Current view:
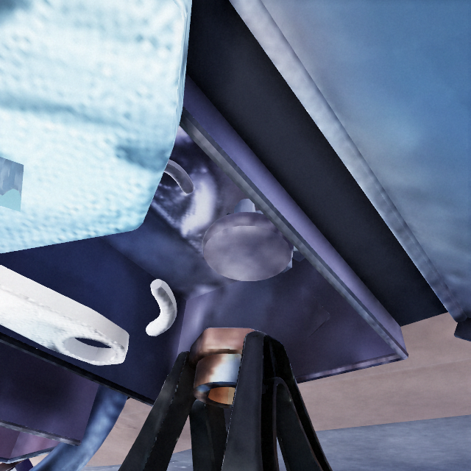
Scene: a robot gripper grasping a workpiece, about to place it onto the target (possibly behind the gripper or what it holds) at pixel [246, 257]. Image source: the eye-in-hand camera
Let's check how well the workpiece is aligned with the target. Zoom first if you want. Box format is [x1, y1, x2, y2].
[120, 180, 360, 420]
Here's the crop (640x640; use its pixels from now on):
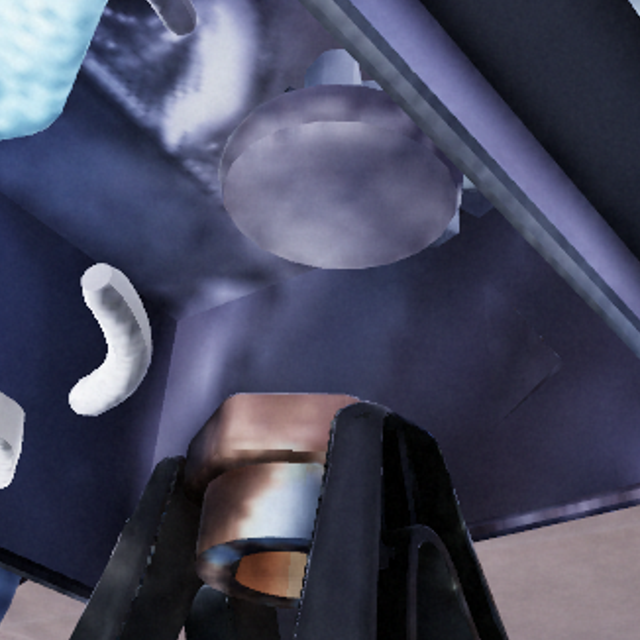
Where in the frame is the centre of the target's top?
(338, 207)
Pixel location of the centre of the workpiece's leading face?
(303, 440)
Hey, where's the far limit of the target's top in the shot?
(333, 275)
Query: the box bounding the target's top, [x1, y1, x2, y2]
[221, 126, 455, 275]
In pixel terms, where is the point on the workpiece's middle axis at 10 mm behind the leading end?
(297, 522)
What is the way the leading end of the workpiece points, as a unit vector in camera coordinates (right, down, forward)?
[0.07, -0.74, 0.67]
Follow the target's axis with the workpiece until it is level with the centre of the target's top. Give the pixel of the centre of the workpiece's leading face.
(316, 265)
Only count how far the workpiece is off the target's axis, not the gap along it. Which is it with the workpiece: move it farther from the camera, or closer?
Move it closer to the camera, 13.1 mm.
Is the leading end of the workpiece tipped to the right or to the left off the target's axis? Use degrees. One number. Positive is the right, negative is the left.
0.6
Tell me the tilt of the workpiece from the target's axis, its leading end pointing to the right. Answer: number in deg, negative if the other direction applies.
0.6
